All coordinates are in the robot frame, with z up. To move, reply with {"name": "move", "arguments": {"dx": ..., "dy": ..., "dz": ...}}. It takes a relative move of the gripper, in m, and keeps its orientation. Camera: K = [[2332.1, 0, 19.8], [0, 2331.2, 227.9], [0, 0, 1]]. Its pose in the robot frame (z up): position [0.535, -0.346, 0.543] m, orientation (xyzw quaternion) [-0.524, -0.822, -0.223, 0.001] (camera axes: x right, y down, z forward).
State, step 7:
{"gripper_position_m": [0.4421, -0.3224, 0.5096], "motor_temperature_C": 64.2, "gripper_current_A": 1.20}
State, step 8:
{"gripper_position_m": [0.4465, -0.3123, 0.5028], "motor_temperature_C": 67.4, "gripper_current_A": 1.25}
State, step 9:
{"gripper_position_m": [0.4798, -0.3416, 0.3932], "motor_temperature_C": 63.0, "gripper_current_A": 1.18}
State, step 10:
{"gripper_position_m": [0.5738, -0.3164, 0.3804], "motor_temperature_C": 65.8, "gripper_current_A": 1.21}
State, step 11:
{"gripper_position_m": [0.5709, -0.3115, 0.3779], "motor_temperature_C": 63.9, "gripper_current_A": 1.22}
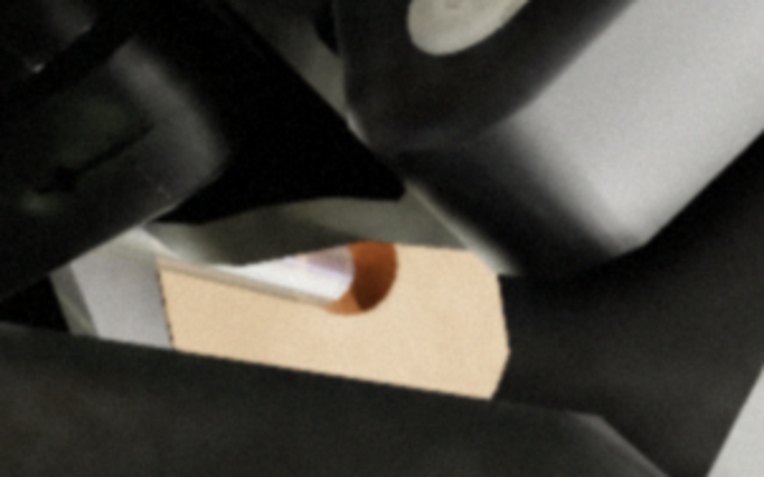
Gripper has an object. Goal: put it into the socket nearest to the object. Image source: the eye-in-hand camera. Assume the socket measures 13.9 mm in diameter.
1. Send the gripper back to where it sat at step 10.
{"name": "move", "arguments": {"dx": 0.0029, "dy": -0.0049, "dz": 0.0025}}
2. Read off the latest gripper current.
1.22 A
